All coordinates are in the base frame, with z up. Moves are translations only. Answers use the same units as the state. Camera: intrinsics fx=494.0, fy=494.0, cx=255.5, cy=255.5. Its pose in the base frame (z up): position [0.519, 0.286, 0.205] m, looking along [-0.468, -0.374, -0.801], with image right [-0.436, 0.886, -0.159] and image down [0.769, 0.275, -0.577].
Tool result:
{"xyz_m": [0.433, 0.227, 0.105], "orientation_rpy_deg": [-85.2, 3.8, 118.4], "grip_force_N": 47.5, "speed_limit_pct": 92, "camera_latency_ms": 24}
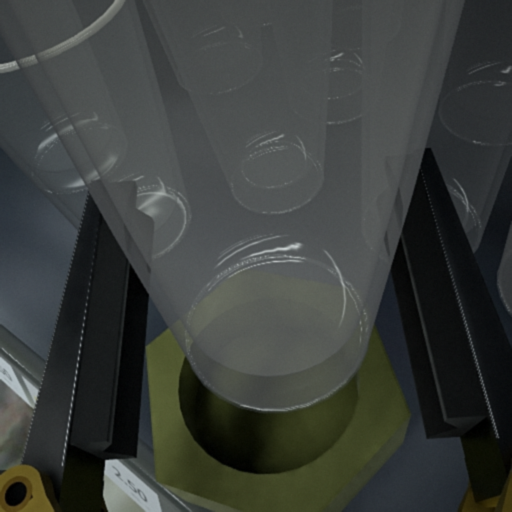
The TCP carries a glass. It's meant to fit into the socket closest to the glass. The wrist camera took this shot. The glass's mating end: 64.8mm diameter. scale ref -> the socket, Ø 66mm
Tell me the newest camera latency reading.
24 ms
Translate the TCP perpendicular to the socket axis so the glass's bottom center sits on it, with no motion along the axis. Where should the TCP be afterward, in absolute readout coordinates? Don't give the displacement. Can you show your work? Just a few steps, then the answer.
Now at [0.433, 0.227, 0.105]
Move by [0.011, -0.002, 0.000]
x: 0.433 + 0.011 = 0.444
y: 0.227 - 0.002 = 0.225
z: 0.105 + 0.000 = 0.105
Answer: [0.444, 0.225, 0.105]
